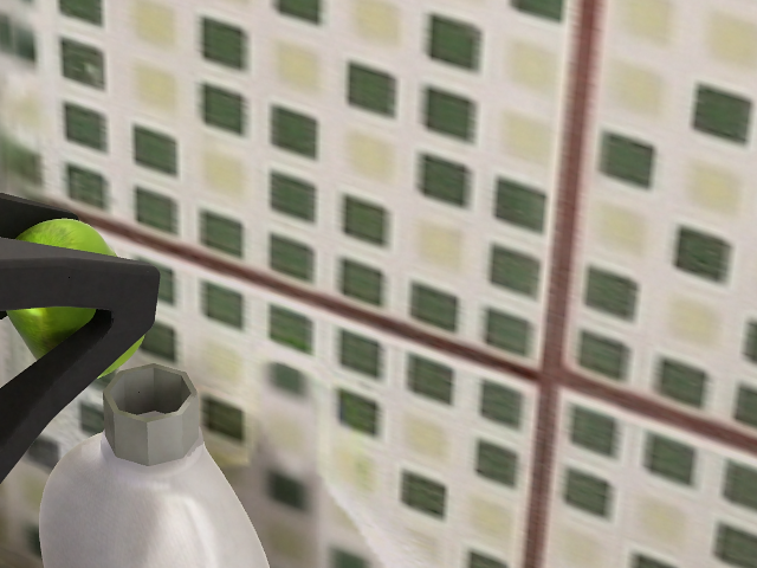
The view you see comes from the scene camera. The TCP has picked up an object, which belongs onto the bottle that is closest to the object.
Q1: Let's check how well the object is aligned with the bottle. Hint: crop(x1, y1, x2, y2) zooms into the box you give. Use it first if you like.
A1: crop(0, 190, 350, 540)
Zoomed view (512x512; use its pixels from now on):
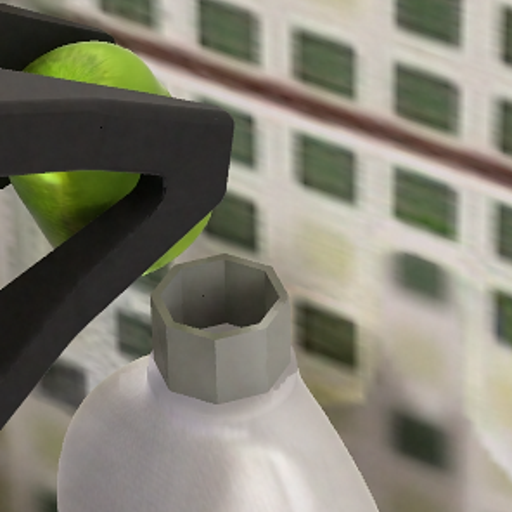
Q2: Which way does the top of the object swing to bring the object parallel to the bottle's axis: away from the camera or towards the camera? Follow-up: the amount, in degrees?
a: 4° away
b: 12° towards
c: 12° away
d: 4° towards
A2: c
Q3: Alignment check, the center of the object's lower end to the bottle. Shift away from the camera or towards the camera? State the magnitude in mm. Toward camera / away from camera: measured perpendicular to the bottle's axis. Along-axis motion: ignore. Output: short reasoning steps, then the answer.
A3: Lower end at [135, 211], bottle at [220, 295]
Gap along the axis ≈ 19.8 mm
Pushed straight on, it lands at [139, 315]
Its miss has a component of 16.3 px towards the camera
Scale that way ≈ 4.14 px/mm
Offset = 16.3 / 4.14 = 3.9 mm
Final answer: away, 3.9 mm
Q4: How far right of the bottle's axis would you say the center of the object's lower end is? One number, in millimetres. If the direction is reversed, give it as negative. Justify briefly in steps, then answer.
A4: Lower end at [135, 211], bottle at [220, 295]
Gap along the axis ≈ 19.8 mm
Pushed straight on, it lands at [139, 315]
Its miss has a component of 81.0 px left
Scale that way ≈ 6.59 px/mm
Offset = 81.0 / 6.59 = 12.3 mm
Final answer: -12.3
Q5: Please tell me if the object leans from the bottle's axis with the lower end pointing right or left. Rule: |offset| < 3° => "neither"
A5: right
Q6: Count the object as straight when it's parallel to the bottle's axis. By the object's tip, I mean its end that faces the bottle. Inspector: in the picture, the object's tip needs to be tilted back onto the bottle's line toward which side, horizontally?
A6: Left
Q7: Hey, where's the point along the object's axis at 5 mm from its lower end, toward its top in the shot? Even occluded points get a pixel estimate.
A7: [122, 191]
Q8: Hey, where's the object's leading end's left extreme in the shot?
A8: [51, 233]
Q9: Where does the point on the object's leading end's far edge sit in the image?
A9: [127, 146]
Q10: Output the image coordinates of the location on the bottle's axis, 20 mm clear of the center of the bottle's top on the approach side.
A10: [217, 191]
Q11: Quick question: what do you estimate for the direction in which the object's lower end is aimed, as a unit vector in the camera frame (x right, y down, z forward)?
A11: [0.27, 0.62, 0.74]
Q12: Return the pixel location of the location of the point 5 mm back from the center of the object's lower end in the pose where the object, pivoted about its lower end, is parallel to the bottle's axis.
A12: [133, 184]
